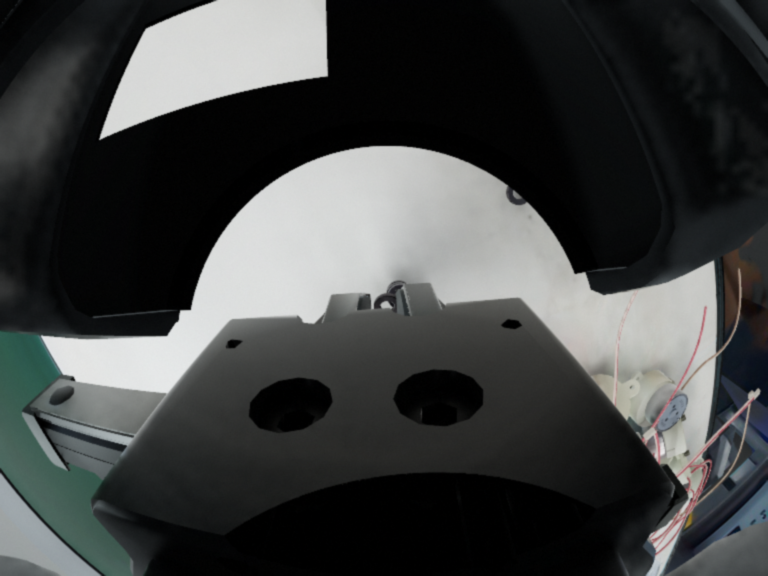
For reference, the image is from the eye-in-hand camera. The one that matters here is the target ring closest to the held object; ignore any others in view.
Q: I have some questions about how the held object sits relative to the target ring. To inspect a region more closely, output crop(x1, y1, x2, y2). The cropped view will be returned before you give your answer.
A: crop(320, 240, 430, 350)
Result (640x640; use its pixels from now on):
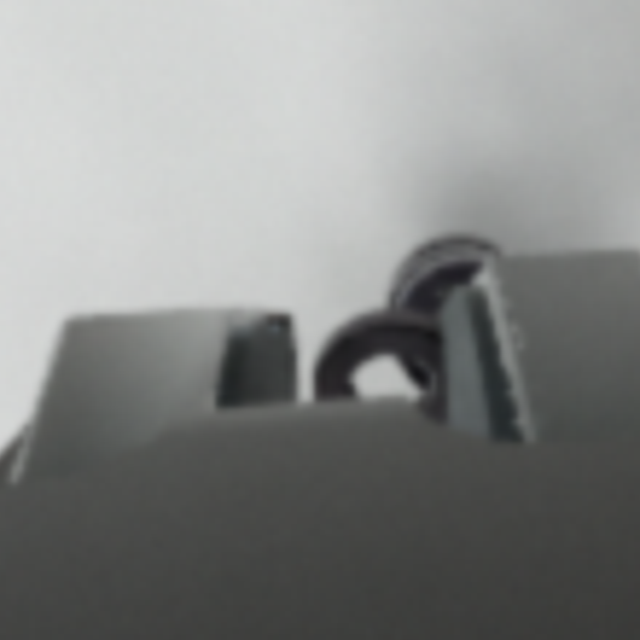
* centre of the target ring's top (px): (469, 336)
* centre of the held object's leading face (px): (391, 372)
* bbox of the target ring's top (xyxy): [393, 262, 546, 407]
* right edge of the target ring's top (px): (547, 330)
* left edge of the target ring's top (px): (392, 342)
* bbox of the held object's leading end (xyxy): [312, 305, 470, 436]
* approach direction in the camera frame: [0.00, -0.29, 0.96]
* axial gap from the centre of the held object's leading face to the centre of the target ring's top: 3.2 mm
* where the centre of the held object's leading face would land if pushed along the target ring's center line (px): (391, 355)

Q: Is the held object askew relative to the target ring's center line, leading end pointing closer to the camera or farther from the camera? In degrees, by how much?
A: Hard to tell from this view: somewhere between 34° closer and 6° closer. I'd look again from closer, or from another side.

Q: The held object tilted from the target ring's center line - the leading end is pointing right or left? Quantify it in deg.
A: Can't tell exactly from this view: probably between 20° left and 8° right. A closer look or another angle would help.

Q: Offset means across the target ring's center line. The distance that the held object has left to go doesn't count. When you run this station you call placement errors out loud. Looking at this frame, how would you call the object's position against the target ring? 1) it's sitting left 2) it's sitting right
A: 1
